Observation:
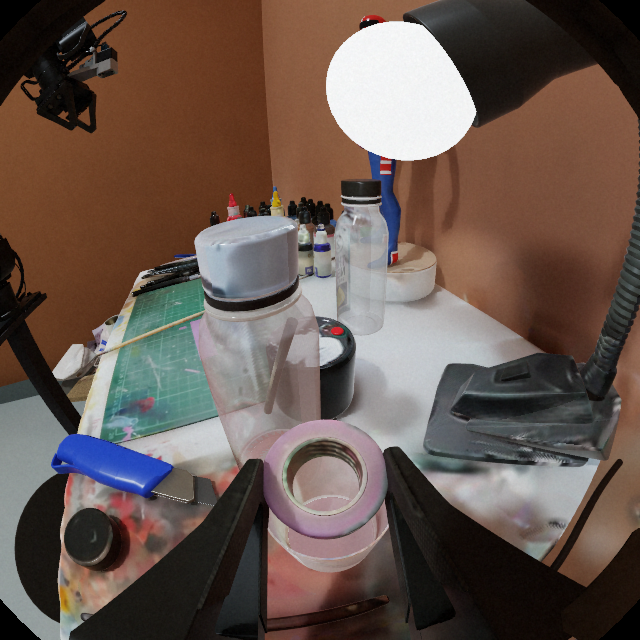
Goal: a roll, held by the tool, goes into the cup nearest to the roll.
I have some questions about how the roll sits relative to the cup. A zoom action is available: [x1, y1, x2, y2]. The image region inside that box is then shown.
[210, 340, 440, 570]
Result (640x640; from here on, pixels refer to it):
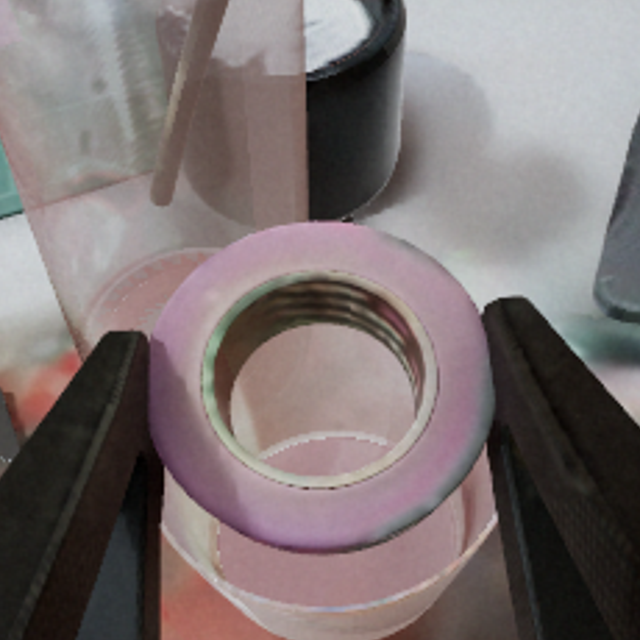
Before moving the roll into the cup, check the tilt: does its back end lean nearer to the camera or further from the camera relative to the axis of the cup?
Nearer
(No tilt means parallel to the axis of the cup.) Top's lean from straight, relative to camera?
13° toward the camera.
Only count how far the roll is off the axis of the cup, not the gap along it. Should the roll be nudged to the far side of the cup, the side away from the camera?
No
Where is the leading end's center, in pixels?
[322, 406]
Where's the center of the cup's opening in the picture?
[327, 433]
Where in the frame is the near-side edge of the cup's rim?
[341, 608]
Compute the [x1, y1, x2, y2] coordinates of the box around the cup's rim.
[143, 287, 512, 604]
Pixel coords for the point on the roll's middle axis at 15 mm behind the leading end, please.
[319, 379]
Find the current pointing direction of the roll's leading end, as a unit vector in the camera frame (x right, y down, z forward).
[0.04, 0.71, 0.70]
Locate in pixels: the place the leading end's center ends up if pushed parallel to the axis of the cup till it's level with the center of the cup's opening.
[323, 426]
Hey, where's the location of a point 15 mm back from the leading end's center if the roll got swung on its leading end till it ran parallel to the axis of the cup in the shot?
[317, 355]
